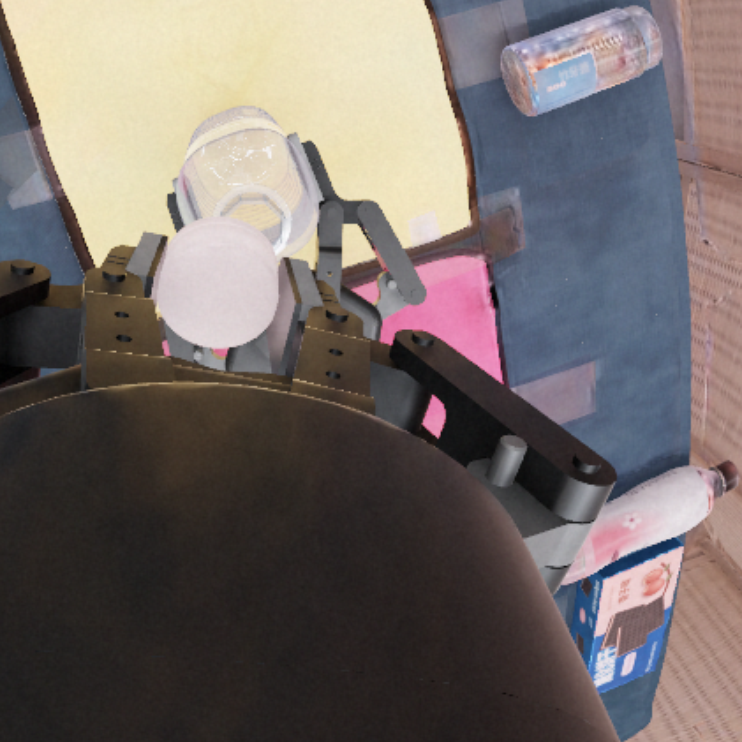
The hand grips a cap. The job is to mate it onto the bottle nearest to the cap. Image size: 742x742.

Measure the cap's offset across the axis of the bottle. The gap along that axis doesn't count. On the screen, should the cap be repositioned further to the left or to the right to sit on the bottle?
It should be repositioned further to the right.
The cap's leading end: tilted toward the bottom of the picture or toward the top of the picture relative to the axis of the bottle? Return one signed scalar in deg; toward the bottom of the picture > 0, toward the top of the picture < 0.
-10
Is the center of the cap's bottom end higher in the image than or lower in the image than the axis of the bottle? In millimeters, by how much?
8.1 mm higher
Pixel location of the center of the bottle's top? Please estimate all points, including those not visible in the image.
[253, 233]
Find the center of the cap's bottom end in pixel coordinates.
[220, 268]
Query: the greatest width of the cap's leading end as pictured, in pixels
115
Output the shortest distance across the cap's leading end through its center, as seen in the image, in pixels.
101
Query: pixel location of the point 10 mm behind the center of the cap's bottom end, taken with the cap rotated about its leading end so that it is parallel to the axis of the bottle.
[220, 280]
